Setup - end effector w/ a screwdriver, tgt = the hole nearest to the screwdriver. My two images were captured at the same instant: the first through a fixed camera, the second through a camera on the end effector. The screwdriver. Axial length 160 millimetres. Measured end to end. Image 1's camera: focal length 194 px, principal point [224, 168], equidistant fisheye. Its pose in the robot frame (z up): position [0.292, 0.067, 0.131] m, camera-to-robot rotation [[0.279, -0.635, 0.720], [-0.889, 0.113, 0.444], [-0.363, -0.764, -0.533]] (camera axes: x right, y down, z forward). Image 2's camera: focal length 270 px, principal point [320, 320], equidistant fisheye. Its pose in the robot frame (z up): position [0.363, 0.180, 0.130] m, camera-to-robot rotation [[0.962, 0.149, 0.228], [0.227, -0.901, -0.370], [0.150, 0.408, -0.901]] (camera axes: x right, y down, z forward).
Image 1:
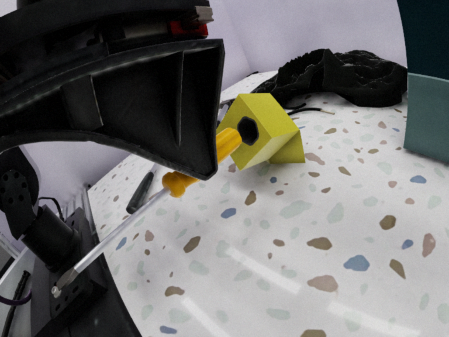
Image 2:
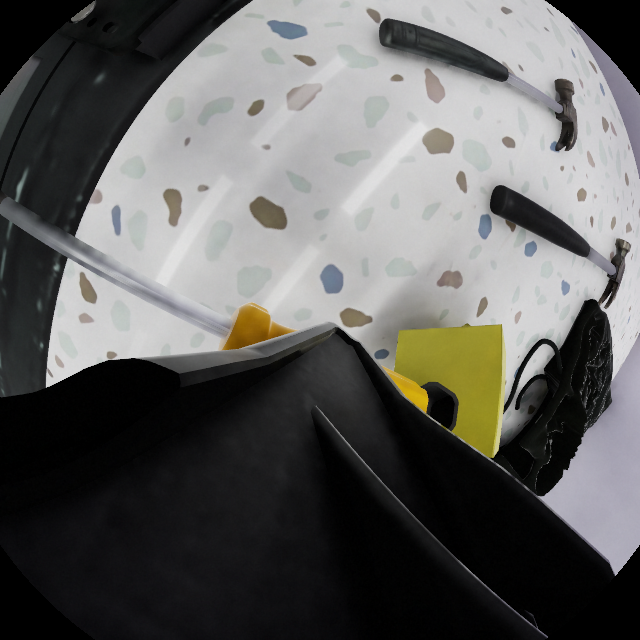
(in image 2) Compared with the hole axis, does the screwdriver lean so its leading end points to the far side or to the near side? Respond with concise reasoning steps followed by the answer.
If it were straight, the screwdriver would be seen about 22° from end-on
It's seen about 39° from end-on
Its tail end leans 39 - 22 = 17° to the far side, so its leading end points to the near side
Answer: Near side

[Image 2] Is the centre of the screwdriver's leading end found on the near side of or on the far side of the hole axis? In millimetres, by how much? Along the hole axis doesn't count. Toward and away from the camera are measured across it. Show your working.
Image 2: leading end at [410, 406], hole at [429, 411]
Image 1: leading end at [233, 136], hole at [247, 131]
Let g be the gap along the axis, d the offset away from image 2's camera, and s the offset downward in image 2
s ≈ 0.1 mm
In image 2 it looks 7.3 mm out along the axis: 0.3 g + 0.95 d = 7.3
In image 1 it looks 11.7 mm out along the axis: 0.69 g - 0.26 d - 0.67 s = 11.7
Solving: g = 17.8 mm, d = 2.1 mm
Answer: 2.1 mm to the far side

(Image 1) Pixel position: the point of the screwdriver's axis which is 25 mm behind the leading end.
[213, 152]

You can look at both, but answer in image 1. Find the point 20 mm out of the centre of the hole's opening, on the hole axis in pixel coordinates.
[230, 135]

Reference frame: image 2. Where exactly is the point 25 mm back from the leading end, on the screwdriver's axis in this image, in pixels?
[362, 387]

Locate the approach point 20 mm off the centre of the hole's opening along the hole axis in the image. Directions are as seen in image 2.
[413, 407]

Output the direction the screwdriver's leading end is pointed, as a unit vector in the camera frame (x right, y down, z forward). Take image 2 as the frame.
[0.80, 0.43, 0.43]

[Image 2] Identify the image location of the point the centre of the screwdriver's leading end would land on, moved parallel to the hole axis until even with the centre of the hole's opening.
[425, 410]

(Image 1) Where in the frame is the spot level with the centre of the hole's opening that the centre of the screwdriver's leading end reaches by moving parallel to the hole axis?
[248, 133]

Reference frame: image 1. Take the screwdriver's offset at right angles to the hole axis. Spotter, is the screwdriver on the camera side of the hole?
Yes

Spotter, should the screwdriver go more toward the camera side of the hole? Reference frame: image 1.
No

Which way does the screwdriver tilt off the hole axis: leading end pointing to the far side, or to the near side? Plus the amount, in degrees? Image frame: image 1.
3° to the far side

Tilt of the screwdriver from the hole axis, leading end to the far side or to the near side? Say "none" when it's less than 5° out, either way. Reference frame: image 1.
none
